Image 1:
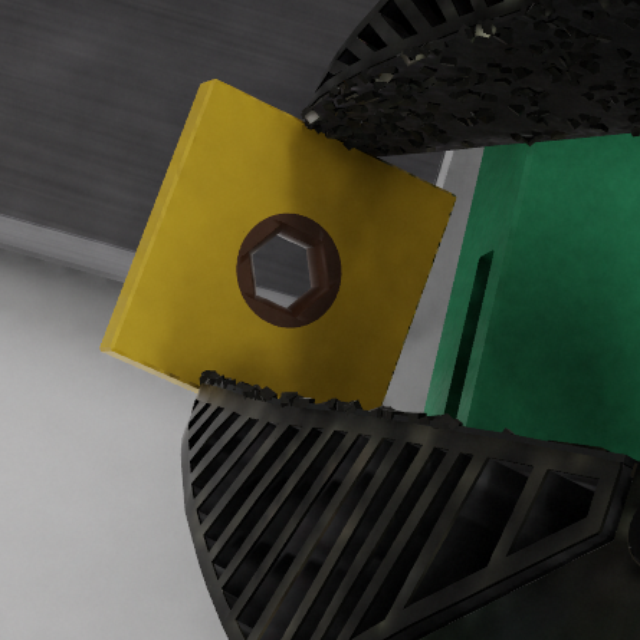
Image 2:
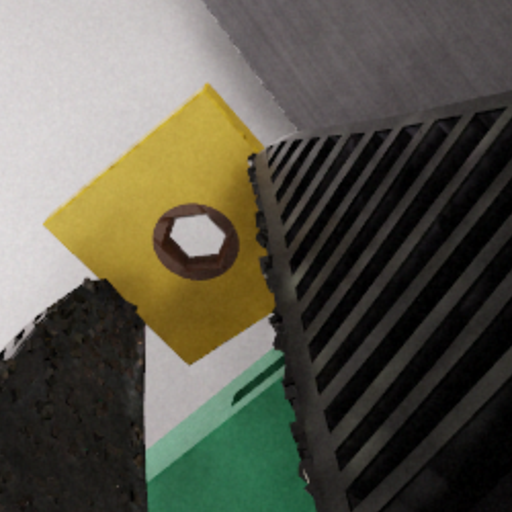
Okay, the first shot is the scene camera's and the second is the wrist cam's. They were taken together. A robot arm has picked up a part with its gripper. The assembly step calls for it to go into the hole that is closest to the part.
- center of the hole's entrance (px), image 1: (457,385)
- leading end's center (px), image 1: (403,327)
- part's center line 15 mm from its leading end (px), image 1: (273,267)
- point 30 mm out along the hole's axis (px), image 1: (178,297)
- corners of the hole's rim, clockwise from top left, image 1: (479,257), (494,248), (433,518), (419,522)
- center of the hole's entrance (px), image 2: (303,344)
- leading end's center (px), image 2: (267,310)
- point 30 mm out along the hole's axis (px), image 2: (156,193)
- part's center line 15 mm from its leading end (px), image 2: (192,231)
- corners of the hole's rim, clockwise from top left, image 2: (234,394), (379,278), (380,288), (230,407)
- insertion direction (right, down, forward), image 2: [0.69, 0.71, 0.13]
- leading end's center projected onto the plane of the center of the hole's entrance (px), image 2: (312,356)
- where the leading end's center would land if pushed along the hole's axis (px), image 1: (486,354)

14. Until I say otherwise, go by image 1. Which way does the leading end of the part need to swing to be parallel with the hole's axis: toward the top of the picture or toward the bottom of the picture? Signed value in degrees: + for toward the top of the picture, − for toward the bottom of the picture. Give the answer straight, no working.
7

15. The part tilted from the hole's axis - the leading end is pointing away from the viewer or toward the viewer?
away

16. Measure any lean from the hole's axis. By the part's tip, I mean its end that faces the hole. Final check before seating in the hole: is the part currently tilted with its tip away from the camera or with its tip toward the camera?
It is tilted with its tip 8° away from the camera.

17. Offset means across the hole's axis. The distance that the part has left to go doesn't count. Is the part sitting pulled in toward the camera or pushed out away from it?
Pulled in toward the camera, 6 mm.

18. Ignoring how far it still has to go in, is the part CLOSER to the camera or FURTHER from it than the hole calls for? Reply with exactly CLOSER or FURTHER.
CLOSER

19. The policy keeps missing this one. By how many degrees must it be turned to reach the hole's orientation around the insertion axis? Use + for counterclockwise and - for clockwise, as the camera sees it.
6°

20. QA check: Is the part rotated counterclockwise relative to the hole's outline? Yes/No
No

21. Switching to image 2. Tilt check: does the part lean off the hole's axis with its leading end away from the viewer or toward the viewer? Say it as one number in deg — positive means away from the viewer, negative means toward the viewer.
10

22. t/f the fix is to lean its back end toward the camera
false
